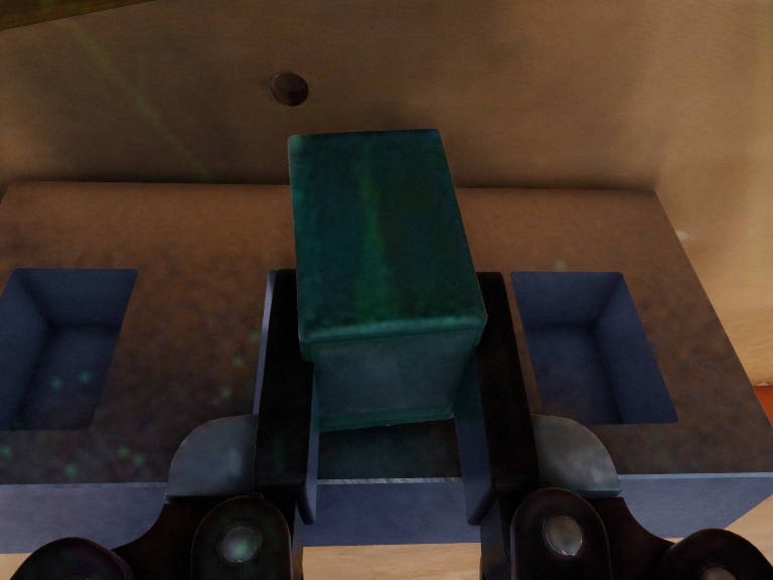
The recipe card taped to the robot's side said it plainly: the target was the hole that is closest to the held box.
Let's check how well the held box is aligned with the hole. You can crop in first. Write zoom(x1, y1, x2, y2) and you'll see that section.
zoom(140, 160, 560, 580)
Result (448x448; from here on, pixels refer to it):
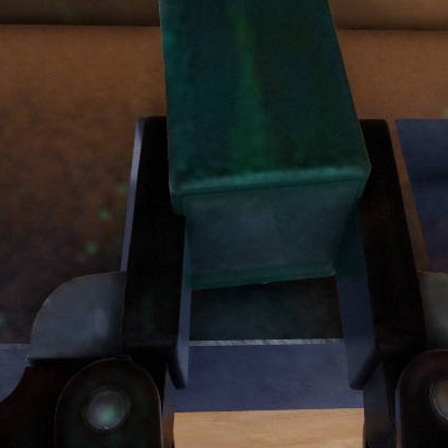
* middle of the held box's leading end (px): [248, 188]
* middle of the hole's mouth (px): [198, 192]
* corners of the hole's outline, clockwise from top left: [137, 116], [263, 117], [272, 284], [117, 285]
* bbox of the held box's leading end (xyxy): [174, 103, 336, 294]
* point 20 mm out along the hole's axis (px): [196, 129]
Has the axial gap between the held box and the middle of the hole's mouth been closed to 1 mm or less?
no
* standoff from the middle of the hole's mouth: 5.5 mm
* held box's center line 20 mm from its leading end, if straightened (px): [252, 121]
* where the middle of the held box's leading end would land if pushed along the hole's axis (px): [247, 204]
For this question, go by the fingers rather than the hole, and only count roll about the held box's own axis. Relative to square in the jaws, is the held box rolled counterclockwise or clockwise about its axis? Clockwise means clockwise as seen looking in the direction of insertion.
counterclockwise
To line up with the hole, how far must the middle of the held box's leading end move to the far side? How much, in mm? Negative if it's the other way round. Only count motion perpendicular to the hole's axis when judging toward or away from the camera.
3.0
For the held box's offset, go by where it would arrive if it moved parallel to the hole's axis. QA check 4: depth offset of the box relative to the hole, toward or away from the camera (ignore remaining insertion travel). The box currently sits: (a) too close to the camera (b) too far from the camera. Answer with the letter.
a
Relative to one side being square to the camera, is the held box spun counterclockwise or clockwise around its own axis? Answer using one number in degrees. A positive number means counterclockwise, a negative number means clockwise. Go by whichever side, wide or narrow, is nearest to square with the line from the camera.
9
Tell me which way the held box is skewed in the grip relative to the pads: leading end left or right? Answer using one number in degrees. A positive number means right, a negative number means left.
1
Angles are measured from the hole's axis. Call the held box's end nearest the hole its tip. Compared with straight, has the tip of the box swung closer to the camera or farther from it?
farther
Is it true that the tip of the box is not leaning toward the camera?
Yes
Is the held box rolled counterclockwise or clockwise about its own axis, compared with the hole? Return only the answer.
counterclockwise
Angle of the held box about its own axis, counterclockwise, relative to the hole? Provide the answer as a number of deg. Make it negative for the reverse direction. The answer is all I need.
5
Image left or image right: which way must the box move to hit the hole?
Image left
